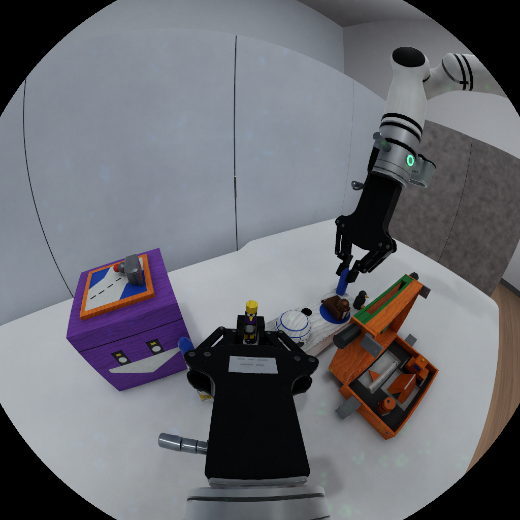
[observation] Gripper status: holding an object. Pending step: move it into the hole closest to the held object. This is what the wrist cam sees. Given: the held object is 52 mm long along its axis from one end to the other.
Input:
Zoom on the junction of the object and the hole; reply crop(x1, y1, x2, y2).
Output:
crop(200, 290, 300, 390)
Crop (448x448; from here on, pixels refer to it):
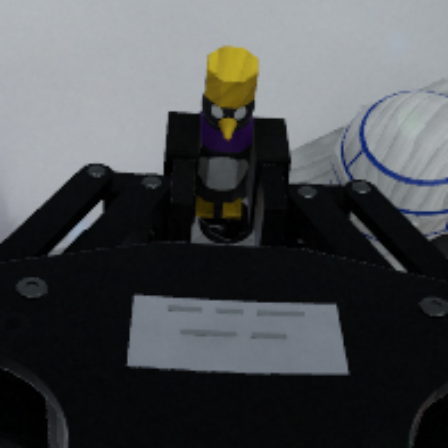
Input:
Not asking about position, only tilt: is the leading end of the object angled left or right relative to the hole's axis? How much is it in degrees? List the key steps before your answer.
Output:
Leading end at [214, 219]
50 mm back along its center line: [232, 68]
If it were straight, that would be at [207, 72]
The difference has a component of 25.6 px right
At about 5.1 px/mm, that's 25.6 / 5.1 = 5.0 mm
Its back end leans asin(5.0 / 50) = 6° that way, so its leading end points left
Answer: left, 6 degrees
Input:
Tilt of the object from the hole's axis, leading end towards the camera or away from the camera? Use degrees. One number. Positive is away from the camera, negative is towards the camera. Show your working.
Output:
If it were straight, the object would be seen about 35° from end-on
It's seen about 37° from end-on
Its back end leans 37 - 35 = 2° away from the camera, so its leading end points towards the camera
Answer: -2
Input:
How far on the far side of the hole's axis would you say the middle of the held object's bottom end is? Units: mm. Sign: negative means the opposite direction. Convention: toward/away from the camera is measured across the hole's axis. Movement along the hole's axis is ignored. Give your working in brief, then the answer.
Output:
Leading end at [214, 219], hole at [227, 221]
Gap along the axis ≈ 8.9 mm
Pushed straight in, it lands at [215, 239]
Its miss has a component of 18.2 px towards the camera
Scale that way ≈ 3.32 px/mm
Offset = 18.2 / 3.32 = 5.5 mm
Answer: -5.5
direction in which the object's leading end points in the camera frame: [-0.11, 0.85, 0.51]
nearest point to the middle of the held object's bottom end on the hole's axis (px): [226, 200]
